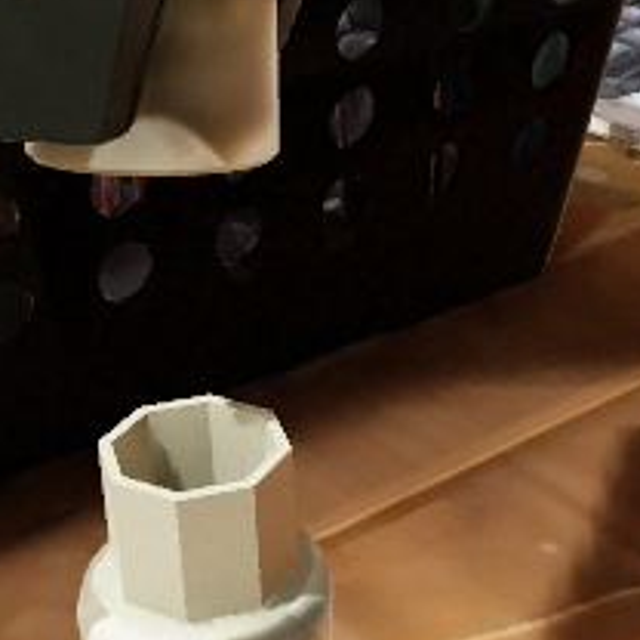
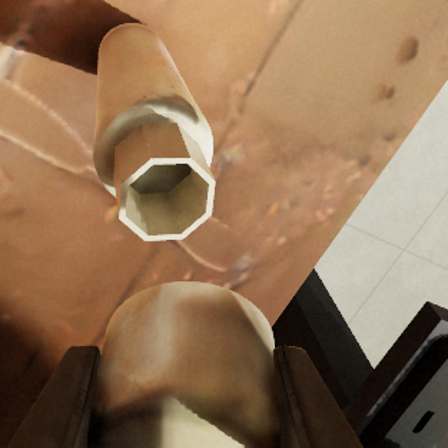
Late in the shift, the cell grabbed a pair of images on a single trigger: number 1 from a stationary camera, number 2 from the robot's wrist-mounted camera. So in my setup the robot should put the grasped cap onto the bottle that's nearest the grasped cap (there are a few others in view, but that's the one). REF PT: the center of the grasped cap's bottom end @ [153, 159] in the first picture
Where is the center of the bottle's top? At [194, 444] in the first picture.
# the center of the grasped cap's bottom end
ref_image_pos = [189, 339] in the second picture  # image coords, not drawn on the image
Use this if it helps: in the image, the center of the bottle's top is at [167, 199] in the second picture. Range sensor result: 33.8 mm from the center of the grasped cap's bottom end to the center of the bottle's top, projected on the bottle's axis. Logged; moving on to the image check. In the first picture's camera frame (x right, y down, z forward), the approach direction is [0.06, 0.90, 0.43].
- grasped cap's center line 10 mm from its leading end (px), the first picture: [152, 65]
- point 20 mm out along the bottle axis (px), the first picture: [181, 288]
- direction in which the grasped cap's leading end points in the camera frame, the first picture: [0.00, 0.98, 0.20]
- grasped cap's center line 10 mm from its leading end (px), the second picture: [186, 398]
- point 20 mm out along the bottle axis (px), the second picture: [185, 263]
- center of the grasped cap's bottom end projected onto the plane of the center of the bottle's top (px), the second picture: [158, 213]
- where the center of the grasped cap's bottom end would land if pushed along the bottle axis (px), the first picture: [177, 430]
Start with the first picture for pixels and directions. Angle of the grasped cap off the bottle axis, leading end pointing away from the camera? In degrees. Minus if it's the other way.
-14
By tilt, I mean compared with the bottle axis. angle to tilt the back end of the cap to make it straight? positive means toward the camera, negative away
+14°
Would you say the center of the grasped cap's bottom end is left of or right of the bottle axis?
left
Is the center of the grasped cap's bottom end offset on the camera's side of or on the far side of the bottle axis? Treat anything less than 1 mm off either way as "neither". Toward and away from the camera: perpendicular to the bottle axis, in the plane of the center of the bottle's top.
far side
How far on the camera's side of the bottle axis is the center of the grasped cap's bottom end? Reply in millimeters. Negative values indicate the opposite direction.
-4
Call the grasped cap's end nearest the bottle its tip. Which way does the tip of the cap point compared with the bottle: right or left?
Left
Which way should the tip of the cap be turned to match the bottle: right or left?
Right
